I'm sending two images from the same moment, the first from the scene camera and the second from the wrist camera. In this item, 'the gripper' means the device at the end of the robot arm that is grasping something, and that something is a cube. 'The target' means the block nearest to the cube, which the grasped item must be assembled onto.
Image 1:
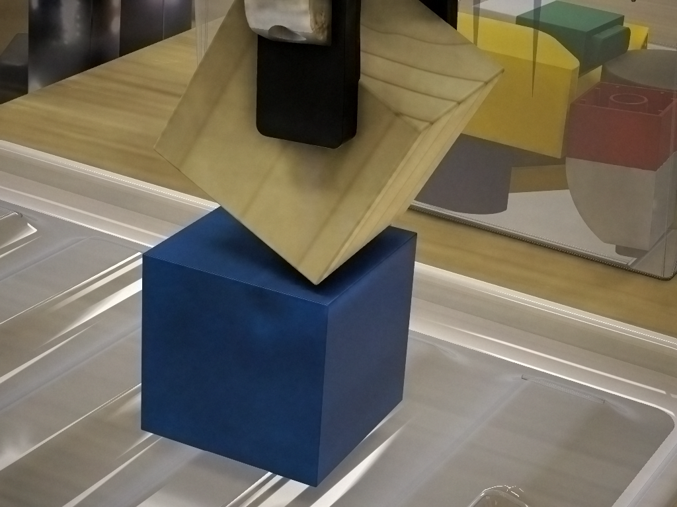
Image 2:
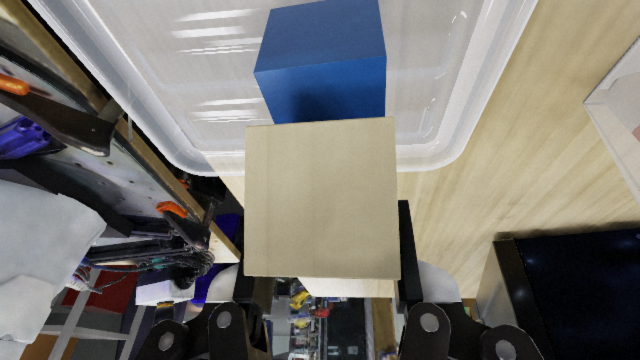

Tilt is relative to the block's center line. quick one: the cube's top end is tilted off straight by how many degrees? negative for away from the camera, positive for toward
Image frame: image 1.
+15°
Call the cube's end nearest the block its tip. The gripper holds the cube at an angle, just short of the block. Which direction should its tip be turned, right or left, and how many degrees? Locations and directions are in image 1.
Right, 24 degrees
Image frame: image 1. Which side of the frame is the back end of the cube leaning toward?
Right
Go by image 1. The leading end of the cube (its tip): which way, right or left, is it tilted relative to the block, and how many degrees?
Left, 24°
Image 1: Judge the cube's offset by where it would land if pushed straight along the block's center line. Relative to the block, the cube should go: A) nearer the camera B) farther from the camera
A
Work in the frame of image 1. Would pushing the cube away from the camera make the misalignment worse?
Yes
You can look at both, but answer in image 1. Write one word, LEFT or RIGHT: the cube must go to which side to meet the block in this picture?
RIGHT
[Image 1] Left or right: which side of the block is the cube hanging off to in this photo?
left
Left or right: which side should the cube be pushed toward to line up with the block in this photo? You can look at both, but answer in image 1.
right
